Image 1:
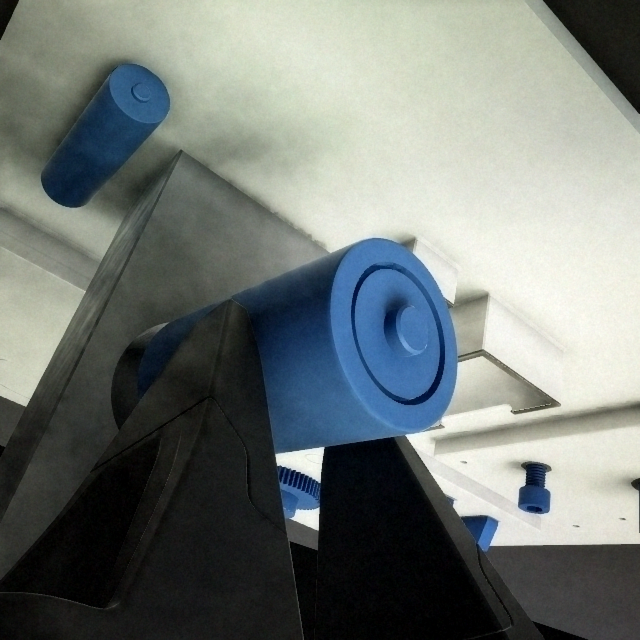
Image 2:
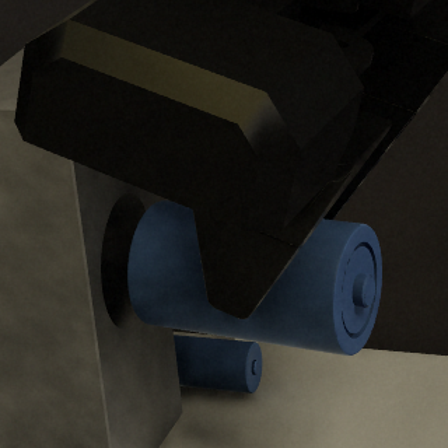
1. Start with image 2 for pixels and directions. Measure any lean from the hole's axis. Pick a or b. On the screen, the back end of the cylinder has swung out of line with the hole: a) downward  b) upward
a
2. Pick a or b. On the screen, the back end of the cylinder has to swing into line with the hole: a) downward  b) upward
b
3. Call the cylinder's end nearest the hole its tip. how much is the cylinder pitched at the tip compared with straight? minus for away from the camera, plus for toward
-6°
